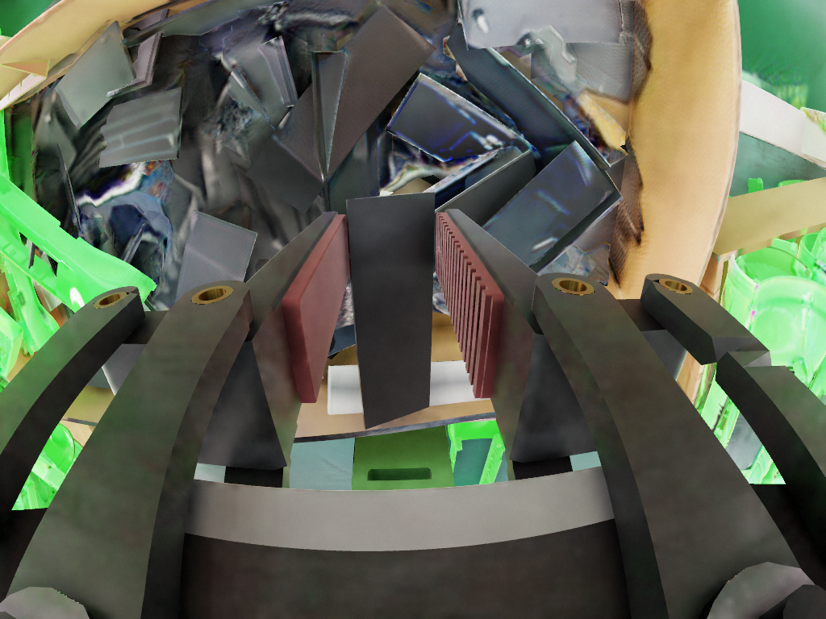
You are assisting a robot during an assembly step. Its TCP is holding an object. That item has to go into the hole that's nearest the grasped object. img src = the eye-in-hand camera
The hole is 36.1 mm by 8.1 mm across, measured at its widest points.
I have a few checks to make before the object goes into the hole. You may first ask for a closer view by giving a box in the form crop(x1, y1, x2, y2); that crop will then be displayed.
crop(170, 10, 680, 520)
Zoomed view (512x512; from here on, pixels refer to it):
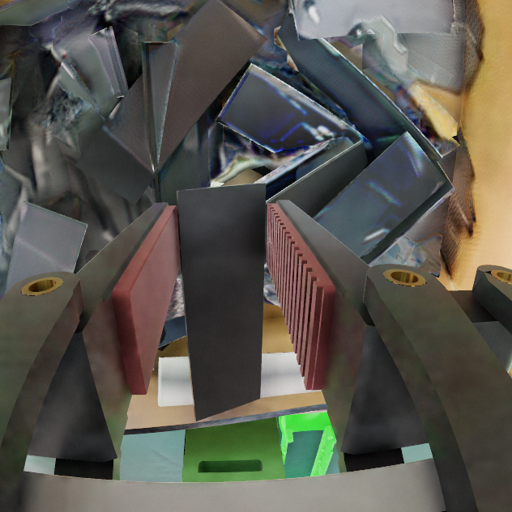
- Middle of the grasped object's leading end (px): (227,407)
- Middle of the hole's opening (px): (230,466)
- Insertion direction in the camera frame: [0.00, 0.85, 0.52]
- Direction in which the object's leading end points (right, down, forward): [0.00, 0.89, 0.45]
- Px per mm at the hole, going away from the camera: 1.5
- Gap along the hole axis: 59.0 mm
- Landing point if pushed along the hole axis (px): (230,478)
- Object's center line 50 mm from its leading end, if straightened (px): (224,311)

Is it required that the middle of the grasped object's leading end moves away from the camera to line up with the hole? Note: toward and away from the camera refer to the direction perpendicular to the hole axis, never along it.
Yes

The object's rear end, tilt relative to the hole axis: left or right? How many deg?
0 deg

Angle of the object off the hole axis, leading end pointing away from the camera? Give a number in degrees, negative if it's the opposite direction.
-5

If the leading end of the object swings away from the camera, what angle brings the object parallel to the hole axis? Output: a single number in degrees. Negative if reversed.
5

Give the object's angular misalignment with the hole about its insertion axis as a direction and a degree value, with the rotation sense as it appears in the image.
anticlockwise 26 deg

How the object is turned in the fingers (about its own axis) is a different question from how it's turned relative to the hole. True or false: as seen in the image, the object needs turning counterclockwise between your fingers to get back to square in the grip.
False

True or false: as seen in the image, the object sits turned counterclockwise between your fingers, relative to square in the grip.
True
